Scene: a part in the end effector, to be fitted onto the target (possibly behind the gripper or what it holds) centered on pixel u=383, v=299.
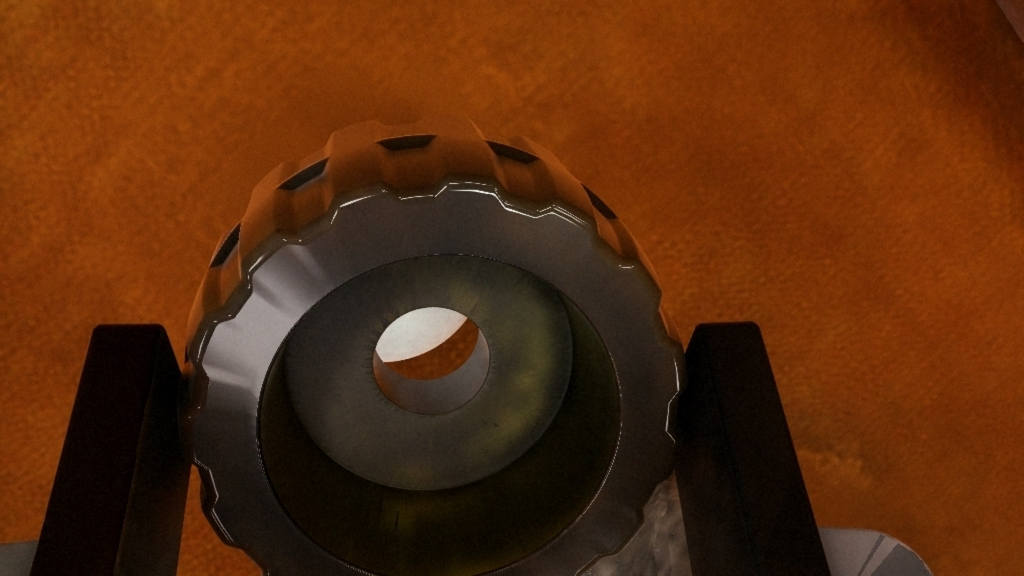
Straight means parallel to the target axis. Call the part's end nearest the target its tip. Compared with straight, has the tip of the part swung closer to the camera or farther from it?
farther
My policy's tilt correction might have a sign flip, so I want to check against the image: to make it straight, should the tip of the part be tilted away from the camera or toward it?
The tip should be tilted toward the camera.
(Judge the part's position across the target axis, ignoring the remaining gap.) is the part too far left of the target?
no
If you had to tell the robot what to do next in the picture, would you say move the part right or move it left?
I'd say move it left.
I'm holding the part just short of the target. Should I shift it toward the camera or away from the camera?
I should shift it away from the camera.
